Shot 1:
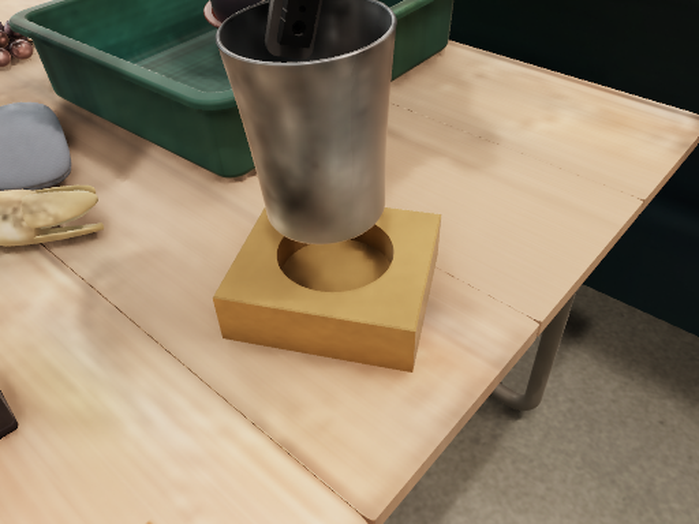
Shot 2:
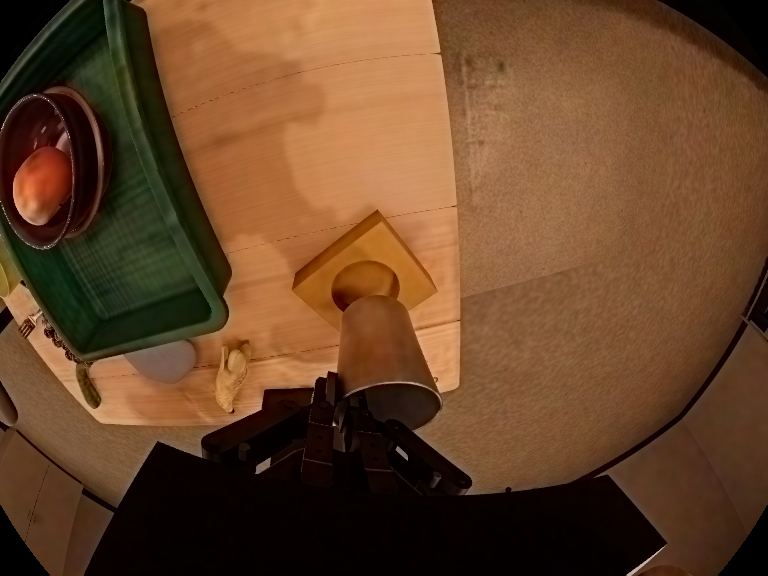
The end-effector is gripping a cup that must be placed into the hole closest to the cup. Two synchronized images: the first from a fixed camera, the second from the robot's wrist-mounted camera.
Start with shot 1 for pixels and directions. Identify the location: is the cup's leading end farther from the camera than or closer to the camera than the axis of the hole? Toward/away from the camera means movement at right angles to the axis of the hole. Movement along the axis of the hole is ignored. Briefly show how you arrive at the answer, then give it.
Shot 1: leading end at [326, 208], hole at [335, 251]
Shot 2: leading end at [374, 321], hole at [365, 290]
Let g be the gap along the axis, d the offset away from shot 1's camera, and s the offset to the right in shot 1
s ≈ -3.4 mm
In shot 1 it looks 22.2 mm out along the axis: 0.75 g + 0.66 d = 22.2
In shot 2 it looks 27.4 mm out along the axis: 0.56 g - 0.55 d - 0.62 s = 27.4
Solving: g = 37.0 mm, d = -8.4 mm
So: closer
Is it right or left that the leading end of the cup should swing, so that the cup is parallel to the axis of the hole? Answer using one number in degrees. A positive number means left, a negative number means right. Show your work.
Leading end at [326, 208]
50 mm back along its center line: [315, 122]
If it were straight, that would be at [320, 121]
The difference has a component of 5.2 px left
At about 2.17 px/mm, that's 5.2 / 2.17 = 2.4 mm
Its rear end leans asin(2.4 / 50) = 3° that way, so its leading end points right
So: +3
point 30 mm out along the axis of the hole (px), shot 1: [332, 208]
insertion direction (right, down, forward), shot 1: [0.03, 0.74, 0.67]
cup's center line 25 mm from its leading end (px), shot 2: [377, 341]
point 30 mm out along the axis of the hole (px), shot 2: [368, 309]
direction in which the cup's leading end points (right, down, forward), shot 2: [-0.11, -0.58, 0.81]
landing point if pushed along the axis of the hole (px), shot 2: [370, 297]
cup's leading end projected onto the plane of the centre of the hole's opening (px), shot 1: [329, 261]
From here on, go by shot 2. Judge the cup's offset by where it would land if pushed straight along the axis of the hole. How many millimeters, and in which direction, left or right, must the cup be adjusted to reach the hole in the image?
4.1 mm, left
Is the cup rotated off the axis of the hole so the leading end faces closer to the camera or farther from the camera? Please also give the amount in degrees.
2° closer
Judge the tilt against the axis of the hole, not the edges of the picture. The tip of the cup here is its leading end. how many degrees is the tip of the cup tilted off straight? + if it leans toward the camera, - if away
+2°
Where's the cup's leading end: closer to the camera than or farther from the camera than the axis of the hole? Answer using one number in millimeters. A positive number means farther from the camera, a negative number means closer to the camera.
+8.2
